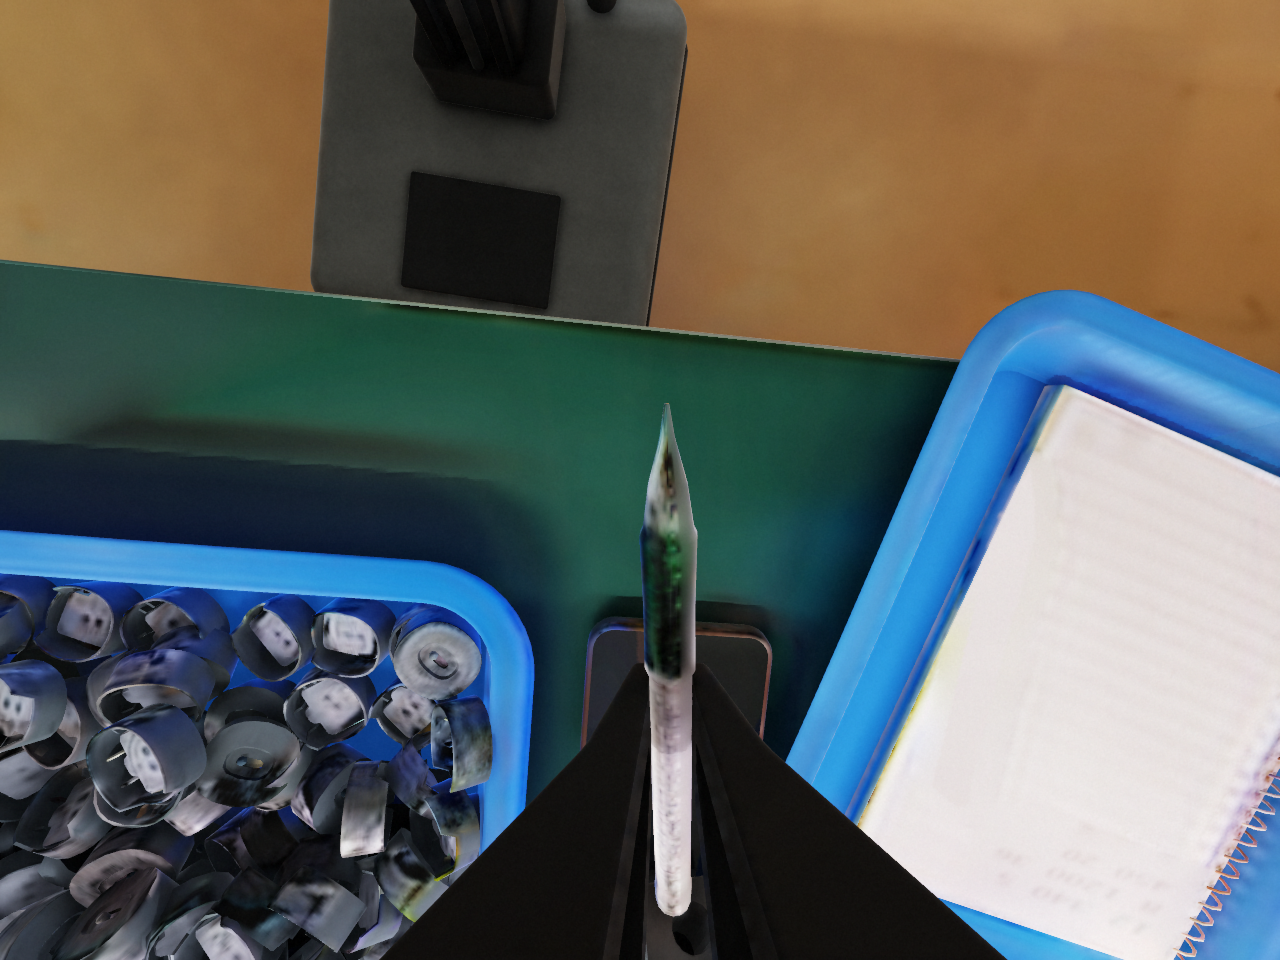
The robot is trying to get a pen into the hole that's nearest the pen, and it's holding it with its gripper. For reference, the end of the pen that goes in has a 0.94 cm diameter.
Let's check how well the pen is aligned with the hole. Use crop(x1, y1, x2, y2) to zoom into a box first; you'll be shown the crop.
crop(570, 780, 750, 960)
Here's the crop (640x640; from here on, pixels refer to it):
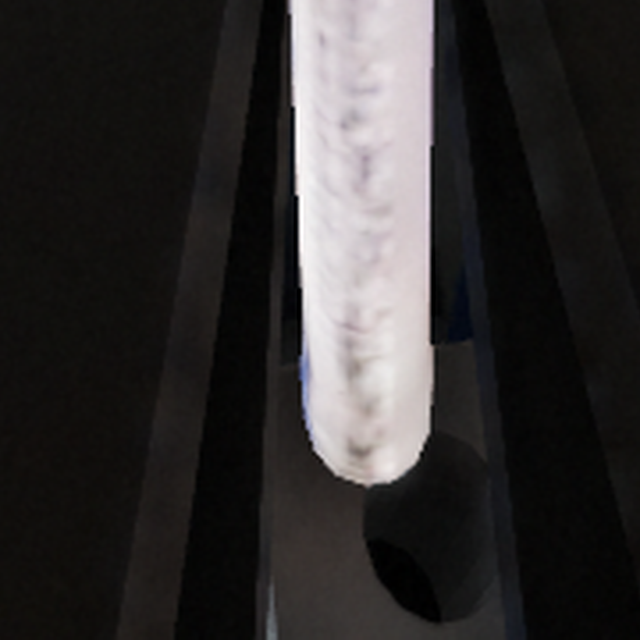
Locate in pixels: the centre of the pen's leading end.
[367, 422]
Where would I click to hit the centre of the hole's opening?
[437, 523]
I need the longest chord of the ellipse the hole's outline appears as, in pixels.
193 px
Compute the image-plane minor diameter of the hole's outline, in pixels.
147 px
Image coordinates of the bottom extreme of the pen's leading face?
[370, 495]
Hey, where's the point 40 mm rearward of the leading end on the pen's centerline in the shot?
[365, 72]
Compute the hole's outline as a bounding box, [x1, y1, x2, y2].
[362, 431, 510, 622]
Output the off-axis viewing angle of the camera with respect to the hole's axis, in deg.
15 degrees
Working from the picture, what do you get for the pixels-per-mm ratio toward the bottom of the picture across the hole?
17.4
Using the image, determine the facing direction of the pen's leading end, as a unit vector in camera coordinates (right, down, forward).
[0.03, 0.90, 0.44]
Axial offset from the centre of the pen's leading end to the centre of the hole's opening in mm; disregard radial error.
Unclear when looking along the axis: probably 0 to 15 mm. A look from the side would settle it.
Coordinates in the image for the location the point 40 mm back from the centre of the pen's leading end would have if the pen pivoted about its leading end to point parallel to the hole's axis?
[456, 227]
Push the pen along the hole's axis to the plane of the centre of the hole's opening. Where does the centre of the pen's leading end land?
[351, 456]
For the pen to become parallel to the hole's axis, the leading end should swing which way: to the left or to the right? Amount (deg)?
Left, 7 degrees
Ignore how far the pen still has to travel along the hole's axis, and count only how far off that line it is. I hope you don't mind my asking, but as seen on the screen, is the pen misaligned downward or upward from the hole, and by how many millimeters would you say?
Upward, 3.8 mm
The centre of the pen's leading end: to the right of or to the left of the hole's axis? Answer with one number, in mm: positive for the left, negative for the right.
+6.2
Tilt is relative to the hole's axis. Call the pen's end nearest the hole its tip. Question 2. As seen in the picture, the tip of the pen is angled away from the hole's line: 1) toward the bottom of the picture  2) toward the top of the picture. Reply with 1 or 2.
1
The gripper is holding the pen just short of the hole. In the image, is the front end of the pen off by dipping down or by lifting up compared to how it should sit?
down
